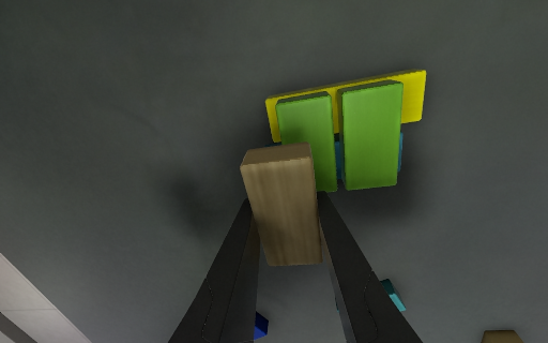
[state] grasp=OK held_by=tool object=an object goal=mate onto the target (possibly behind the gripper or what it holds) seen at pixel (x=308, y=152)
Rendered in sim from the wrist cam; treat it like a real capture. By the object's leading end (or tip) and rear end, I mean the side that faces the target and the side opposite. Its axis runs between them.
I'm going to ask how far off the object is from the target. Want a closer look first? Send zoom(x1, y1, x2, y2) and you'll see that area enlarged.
zoom(150, 90, 400, 340)
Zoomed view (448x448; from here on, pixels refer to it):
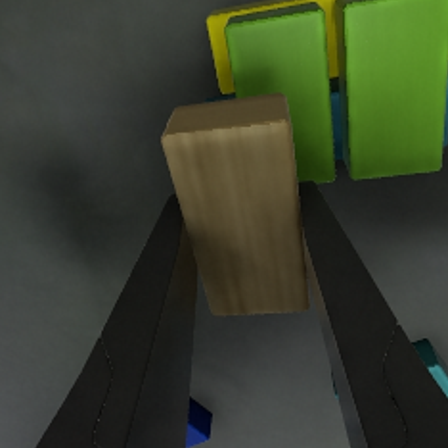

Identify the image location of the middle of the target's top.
(284, 111)

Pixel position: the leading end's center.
(245, 195)

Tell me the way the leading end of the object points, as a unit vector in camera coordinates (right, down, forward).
[0.08, -0.50, 0.86]

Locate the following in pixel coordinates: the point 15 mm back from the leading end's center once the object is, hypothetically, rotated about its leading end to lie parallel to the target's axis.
(243, 232)

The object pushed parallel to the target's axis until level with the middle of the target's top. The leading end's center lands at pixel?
(248, 150)

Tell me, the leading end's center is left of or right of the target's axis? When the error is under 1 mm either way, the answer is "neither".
left

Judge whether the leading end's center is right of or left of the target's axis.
left

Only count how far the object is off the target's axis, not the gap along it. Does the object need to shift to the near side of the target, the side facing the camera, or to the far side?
near

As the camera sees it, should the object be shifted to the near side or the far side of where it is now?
the near side

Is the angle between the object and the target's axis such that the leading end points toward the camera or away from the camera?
toward

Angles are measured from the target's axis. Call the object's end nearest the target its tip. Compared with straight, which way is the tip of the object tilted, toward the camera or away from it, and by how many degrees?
Toward the camera, 3°
